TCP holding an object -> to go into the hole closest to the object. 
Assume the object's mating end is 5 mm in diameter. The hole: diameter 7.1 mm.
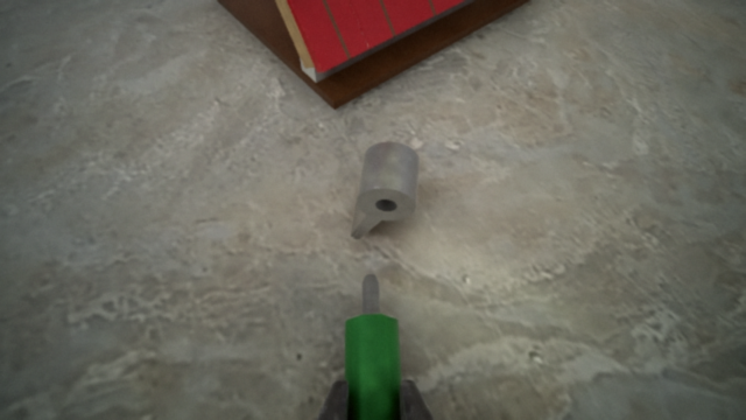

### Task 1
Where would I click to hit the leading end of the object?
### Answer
(370, 275)
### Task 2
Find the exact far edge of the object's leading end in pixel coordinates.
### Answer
(370, 278)
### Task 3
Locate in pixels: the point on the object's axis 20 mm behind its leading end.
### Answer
(372, 346)
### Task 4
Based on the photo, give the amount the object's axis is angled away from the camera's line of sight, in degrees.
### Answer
67
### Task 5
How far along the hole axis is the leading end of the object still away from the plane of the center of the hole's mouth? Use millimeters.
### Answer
24 mm
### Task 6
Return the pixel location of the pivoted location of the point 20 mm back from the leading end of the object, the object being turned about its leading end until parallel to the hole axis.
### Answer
(361, 346)
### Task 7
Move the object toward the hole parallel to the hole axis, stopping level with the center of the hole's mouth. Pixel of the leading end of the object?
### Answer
(379, 205)
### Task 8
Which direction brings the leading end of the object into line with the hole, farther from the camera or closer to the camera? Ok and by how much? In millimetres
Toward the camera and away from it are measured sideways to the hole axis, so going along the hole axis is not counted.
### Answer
0 mm
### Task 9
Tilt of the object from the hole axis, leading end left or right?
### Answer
Left
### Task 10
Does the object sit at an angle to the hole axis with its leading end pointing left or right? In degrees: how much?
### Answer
8 deg left
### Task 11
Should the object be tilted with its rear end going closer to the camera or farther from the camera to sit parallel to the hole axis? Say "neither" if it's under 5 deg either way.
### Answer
neither
